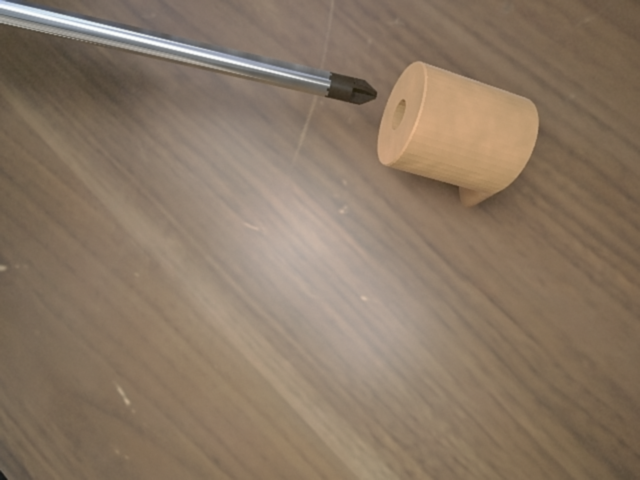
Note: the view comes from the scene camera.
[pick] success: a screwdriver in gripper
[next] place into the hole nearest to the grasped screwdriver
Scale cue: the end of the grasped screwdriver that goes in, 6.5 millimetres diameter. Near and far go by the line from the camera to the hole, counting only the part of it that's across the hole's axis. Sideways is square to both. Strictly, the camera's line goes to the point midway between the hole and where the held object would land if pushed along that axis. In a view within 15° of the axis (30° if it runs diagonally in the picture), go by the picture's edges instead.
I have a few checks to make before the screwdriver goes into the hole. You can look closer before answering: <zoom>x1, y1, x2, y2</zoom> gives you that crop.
<zoom>300, 20, 440, 160</zoom>
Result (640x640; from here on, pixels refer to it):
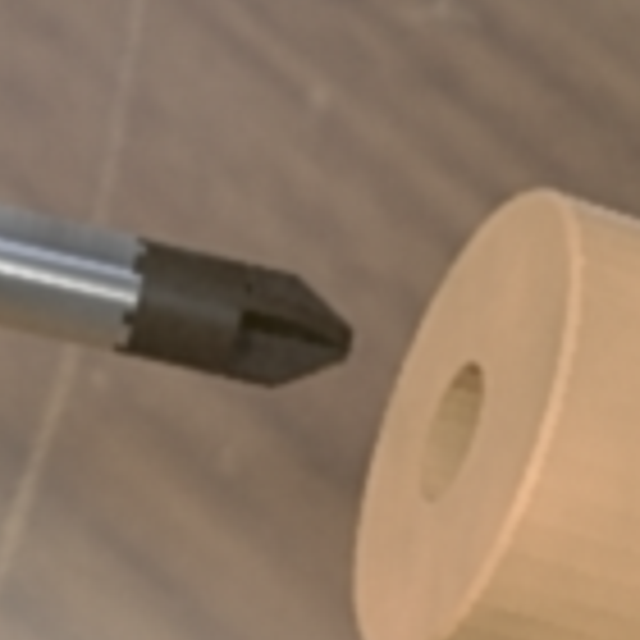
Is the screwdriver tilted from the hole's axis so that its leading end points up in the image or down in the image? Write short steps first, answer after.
Leading end at [348, 346]
10 mm back along its center line: [186, 309]
If it were straight, that would be at [192, 297]
The difference has a component of 13.2 px down in the image
At about 18.01 px/mm, that's 13.2 / 18.01 = 0.7 mm
Its back end leans asin(0.7 / 10) = 4° that way, so its leading end points up in the image
Answer: up
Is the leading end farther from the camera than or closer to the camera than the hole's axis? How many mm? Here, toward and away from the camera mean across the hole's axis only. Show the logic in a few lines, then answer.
Leading end at [348, 346], hole at [450, 432]
Gap along the axis ≈ 6.0 mm
Pushed straight in, it lands at [439, 374]
Its miss has a component of 29.5 px farther from the camera
Scale that way ≈ 5.31 px/mm
Offset = 29.5 / 5.31 = 5.6 mm
Answer: 5.6 mm farther
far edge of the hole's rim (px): [430, 425]
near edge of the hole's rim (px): [472, 440]
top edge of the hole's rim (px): [475, 362]
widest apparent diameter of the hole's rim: 147 px
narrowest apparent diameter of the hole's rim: 45 px
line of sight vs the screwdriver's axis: 80°
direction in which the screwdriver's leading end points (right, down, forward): [0.98, 0.18, 0.11]
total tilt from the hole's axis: 7°
